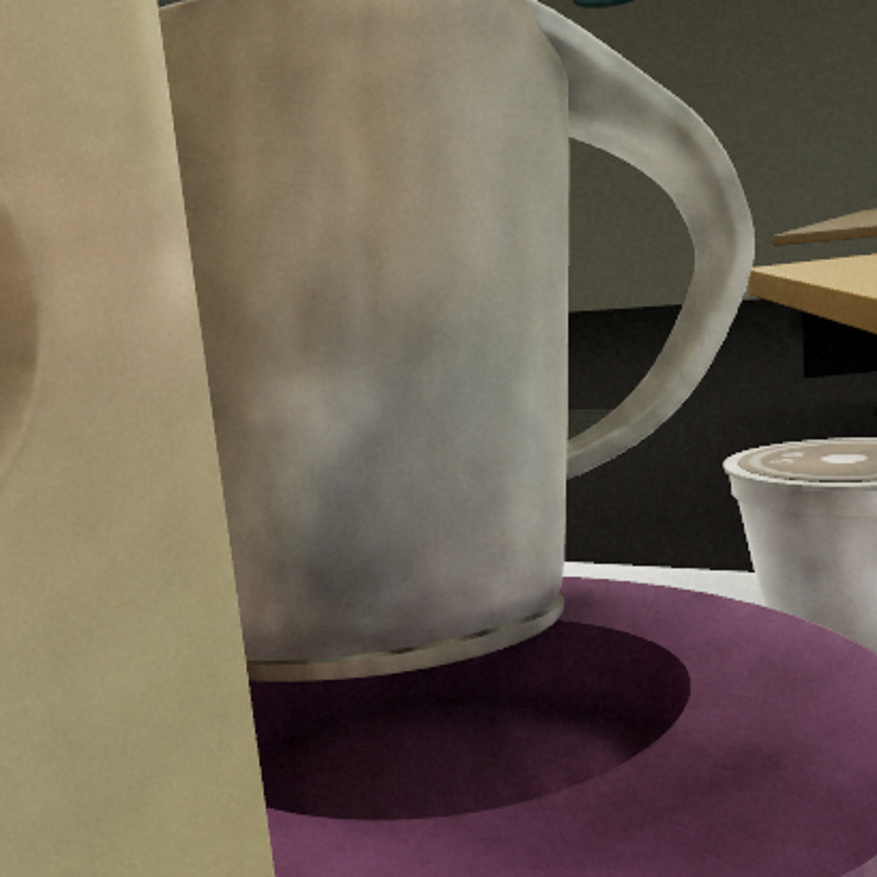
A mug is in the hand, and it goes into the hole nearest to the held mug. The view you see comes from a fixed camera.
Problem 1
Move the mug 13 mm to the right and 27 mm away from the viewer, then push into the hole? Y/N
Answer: No. That move goes the wrong way. Swing the mug's tail end 5° toward the viewer, pivoting on its leading end. Shift the mug 13 mm to the right and 27 mm toward the viewer. Then slide it straight in.
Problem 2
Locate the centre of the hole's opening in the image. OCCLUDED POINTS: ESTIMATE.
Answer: [436, 699]
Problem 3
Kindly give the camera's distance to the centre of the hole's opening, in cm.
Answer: 20.2 cm
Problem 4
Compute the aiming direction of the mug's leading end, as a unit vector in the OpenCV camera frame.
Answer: [0.08, 0.99, 0.15]
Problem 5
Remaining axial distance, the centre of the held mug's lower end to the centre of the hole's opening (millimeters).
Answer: 6 mm
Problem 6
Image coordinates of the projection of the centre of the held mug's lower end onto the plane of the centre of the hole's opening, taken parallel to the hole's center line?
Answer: [355, 650]
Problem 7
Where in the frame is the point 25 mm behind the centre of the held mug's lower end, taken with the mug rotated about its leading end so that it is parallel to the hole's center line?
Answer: [339, 491]
